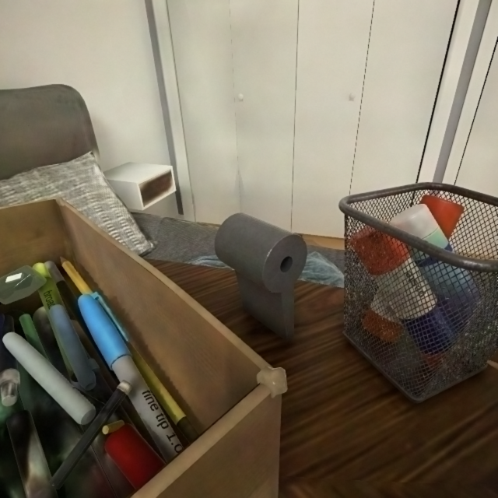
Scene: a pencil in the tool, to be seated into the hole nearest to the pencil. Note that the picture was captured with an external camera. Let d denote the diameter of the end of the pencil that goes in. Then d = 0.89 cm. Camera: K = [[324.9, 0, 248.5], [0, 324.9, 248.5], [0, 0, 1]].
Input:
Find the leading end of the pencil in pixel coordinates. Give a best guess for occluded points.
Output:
(486, 361)
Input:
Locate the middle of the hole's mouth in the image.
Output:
(286, 264)
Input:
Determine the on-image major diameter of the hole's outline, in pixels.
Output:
17
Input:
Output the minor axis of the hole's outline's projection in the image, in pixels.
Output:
10
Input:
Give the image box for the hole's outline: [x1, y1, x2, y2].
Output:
[280, 256, 292, 272]
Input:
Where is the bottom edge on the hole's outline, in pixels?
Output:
(282, 272)
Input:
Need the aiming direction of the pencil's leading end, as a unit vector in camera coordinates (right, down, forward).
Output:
[-0.77, -0.38, 0.51]
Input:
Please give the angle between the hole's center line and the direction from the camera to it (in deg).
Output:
53.7
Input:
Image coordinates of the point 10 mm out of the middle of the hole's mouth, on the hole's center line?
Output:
(297, 270)
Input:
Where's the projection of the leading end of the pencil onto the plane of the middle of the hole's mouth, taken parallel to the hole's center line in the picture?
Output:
(289, 262)
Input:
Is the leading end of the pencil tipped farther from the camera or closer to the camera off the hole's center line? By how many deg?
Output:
12.6° closer
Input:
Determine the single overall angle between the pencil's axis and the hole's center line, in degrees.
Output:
12.7
